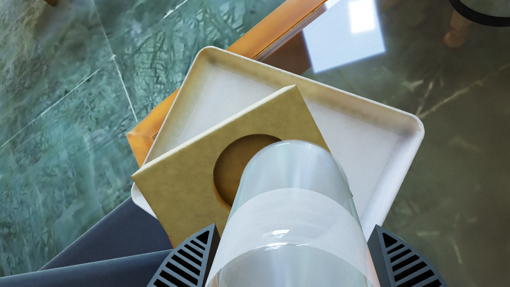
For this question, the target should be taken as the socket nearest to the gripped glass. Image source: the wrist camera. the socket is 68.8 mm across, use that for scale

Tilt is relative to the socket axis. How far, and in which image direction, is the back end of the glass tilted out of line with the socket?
12.9° to the left
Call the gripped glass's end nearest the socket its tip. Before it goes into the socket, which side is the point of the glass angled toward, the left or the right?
It's angled toward the right.
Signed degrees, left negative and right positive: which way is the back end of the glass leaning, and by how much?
-12.9°
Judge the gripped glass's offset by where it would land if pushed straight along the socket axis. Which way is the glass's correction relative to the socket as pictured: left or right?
Left
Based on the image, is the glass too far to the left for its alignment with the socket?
No
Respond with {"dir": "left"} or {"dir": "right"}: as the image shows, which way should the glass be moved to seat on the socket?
{"dir": "left"}
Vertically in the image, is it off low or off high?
High
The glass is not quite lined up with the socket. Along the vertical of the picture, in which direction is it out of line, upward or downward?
Upward
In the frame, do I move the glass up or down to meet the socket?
down
